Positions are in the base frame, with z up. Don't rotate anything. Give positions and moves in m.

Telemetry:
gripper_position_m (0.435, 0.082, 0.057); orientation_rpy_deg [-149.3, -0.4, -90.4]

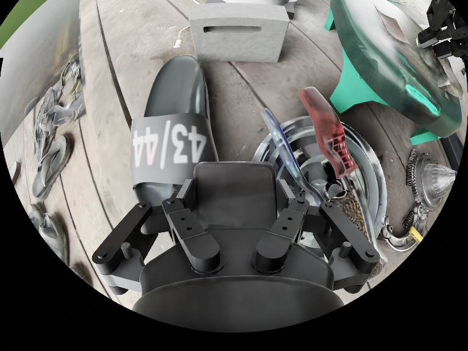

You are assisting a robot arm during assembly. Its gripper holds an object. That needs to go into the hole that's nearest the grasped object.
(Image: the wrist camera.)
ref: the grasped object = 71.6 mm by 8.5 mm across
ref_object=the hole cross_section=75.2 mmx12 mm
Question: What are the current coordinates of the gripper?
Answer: (0.435, 0.082, 0.057)
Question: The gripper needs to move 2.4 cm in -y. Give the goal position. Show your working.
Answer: Now at (0.435, 0.082, 0.057)
Move by (0.000, -0.024, 0.000)
x: 0.435 + 0.000 = 0.435
y: 0.082 - 0.024 = 0.058
z: 0.057 + 0.000 = 0.057
Answer: (0.435, 0.058, 0.057)
